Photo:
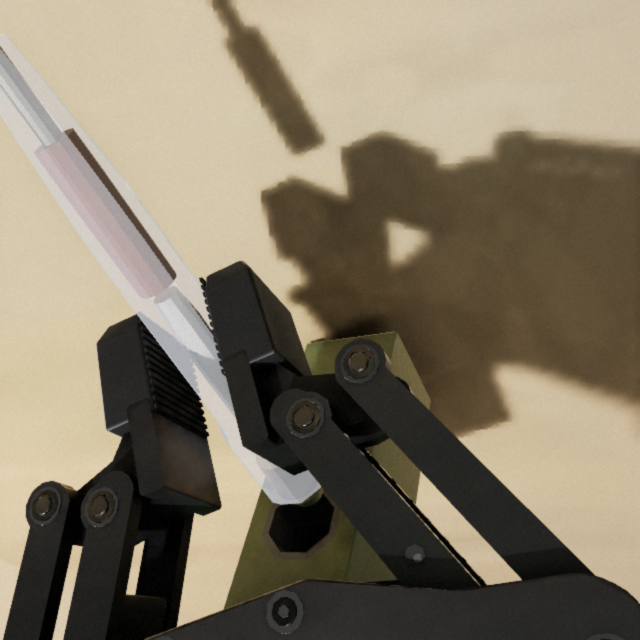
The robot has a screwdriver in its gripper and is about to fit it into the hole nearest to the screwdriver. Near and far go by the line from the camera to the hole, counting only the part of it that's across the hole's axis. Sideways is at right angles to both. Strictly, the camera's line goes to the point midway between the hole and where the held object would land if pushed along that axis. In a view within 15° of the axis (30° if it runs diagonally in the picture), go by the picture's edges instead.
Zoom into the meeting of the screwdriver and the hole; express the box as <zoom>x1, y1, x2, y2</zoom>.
<zoom>150, 340, 450, 640</zoom>
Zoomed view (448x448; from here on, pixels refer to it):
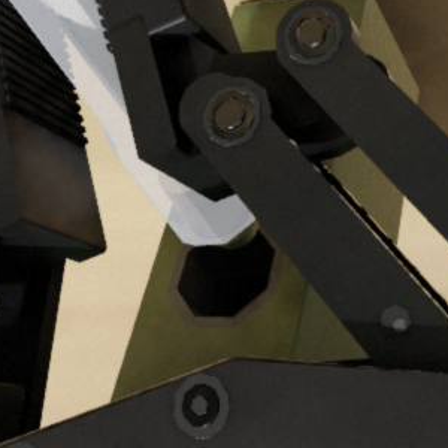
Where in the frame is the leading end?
(240, 232)
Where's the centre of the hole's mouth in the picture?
(225, 269)
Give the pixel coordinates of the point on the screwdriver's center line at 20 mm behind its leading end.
(167, 131)
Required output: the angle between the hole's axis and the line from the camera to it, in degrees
41
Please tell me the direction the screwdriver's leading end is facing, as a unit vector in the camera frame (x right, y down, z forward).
[0.44, 0.74, 0.51]
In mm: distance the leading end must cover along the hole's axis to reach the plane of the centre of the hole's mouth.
7.6 mm
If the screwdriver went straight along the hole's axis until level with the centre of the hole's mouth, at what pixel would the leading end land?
(262, 262)
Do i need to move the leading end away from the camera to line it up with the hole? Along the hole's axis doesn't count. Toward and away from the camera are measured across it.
Yes
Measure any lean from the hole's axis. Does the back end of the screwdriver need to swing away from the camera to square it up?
No
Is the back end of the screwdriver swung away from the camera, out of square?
Yes
